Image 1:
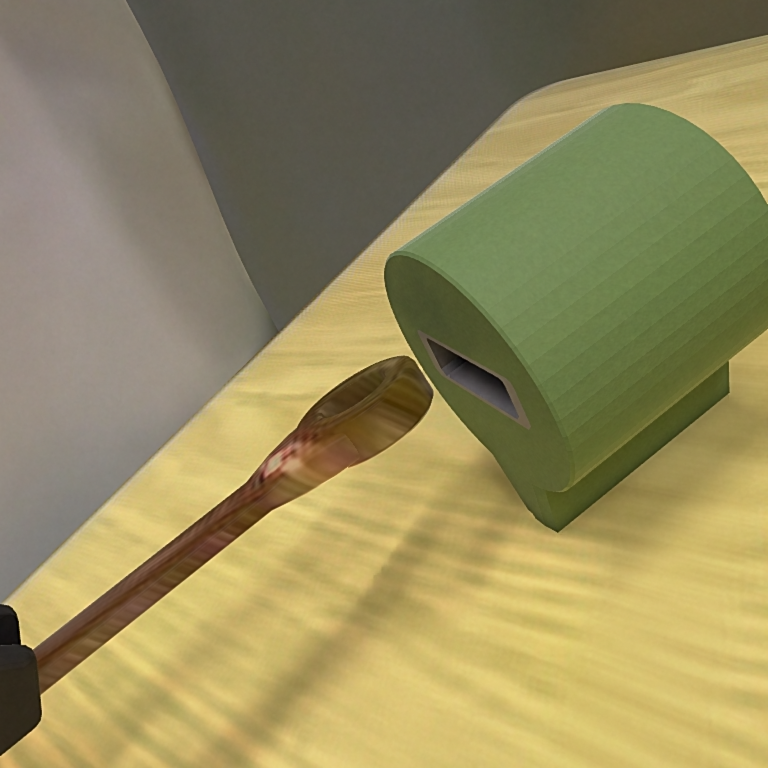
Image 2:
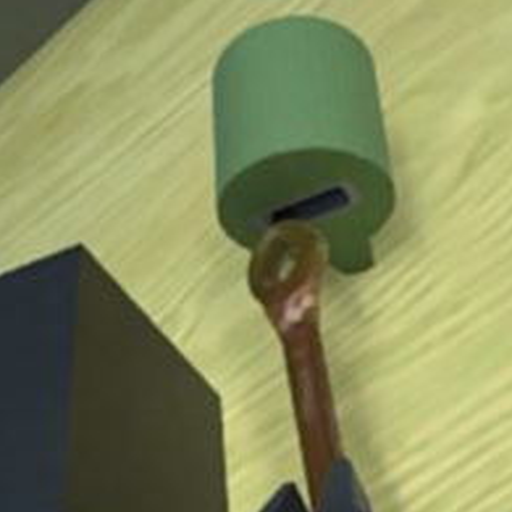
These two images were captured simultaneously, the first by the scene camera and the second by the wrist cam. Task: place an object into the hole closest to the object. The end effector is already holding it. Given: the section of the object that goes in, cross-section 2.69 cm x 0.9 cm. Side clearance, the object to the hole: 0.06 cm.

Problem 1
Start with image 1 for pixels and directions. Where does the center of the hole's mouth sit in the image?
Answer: (470, 376)

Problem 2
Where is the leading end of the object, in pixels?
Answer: (416, 371)

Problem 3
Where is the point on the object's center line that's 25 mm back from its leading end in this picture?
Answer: (318, 449)

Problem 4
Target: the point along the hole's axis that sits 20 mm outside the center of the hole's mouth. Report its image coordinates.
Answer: (387, 437)

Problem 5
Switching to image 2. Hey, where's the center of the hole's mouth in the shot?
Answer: (306, 210)

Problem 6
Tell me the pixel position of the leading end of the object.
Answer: (280, 231)

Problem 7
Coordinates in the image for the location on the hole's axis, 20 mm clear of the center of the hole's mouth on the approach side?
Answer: (311, 264)

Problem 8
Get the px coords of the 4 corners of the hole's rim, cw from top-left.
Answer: (259, 217), (340, 184), (353, 202), (275, 233)

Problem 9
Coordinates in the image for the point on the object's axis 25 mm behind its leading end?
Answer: (293, 297)

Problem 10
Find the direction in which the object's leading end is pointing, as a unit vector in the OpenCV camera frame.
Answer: [-0.15, -0.86, 0.49]

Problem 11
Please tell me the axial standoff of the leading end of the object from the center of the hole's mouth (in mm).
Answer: 6.8

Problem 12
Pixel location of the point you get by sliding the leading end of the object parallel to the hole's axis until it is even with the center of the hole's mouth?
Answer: (279, 213)

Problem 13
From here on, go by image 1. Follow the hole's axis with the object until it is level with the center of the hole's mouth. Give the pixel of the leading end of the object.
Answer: (443, 352)

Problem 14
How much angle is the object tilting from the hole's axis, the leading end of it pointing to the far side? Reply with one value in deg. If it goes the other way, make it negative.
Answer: 5

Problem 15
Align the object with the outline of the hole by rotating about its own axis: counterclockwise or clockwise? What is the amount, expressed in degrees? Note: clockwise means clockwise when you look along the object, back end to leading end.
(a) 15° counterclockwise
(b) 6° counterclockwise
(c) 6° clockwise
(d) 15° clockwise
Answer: d

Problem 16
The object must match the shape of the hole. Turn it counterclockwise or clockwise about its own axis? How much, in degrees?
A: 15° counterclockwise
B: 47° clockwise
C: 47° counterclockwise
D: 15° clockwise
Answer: D

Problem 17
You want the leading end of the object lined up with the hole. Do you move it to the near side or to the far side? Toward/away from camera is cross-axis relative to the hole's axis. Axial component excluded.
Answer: Near side

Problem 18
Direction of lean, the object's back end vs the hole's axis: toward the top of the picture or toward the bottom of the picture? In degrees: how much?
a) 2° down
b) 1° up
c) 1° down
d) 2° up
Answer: a

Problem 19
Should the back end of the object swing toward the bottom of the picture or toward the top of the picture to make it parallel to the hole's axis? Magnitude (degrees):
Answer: 2° up

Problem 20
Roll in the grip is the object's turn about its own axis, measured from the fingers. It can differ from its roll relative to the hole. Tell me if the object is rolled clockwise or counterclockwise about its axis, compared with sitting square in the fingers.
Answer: Counterclockwise
